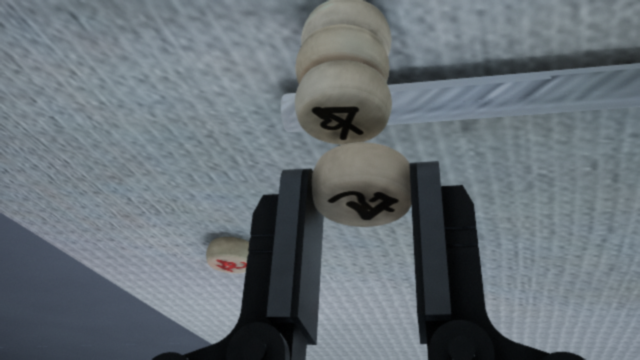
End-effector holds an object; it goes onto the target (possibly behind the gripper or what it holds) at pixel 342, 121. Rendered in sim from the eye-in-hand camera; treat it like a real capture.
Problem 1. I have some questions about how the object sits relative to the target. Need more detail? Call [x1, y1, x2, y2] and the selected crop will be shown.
[230, 20, 470, 260]
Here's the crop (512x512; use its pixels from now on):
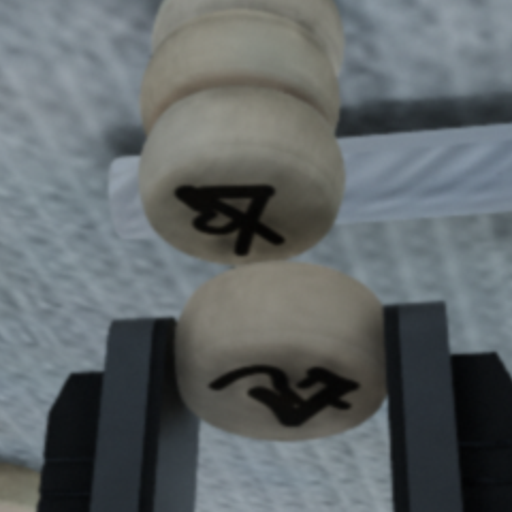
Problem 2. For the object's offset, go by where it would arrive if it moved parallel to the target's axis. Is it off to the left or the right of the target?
right
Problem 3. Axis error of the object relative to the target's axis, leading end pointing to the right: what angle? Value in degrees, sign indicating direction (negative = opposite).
0
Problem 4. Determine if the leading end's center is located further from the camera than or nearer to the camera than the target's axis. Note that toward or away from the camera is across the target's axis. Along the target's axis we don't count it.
further
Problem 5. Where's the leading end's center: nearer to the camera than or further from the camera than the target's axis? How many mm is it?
further, 1.6 mm
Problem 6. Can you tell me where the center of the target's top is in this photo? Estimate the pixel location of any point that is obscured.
(239, 216)
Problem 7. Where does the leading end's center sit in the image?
(283, 314)
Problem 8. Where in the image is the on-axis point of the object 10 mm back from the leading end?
(282, 388)
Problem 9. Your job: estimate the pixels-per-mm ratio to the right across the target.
8.3
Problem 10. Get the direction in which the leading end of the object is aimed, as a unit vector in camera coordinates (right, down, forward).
[0.05, -0.85, 0.53]
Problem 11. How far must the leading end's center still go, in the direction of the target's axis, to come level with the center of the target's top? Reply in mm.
12.6 mm
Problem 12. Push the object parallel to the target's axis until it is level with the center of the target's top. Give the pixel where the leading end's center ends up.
(286, 226)
